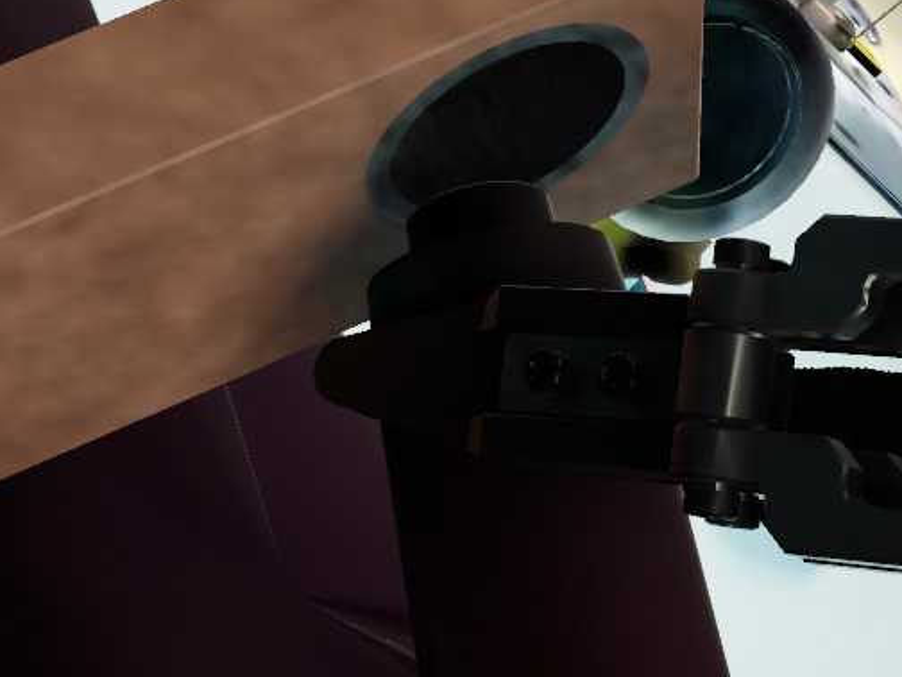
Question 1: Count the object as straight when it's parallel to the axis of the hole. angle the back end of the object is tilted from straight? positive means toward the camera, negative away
-7°

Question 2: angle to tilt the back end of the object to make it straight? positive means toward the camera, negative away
+7°

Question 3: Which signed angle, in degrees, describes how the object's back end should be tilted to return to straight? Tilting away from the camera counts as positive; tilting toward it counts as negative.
-7°

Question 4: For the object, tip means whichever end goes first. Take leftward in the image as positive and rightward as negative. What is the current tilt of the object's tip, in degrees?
-16°

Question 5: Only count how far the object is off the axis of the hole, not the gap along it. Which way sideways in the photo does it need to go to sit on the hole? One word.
right

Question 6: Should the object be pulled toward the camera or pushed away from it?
pushed
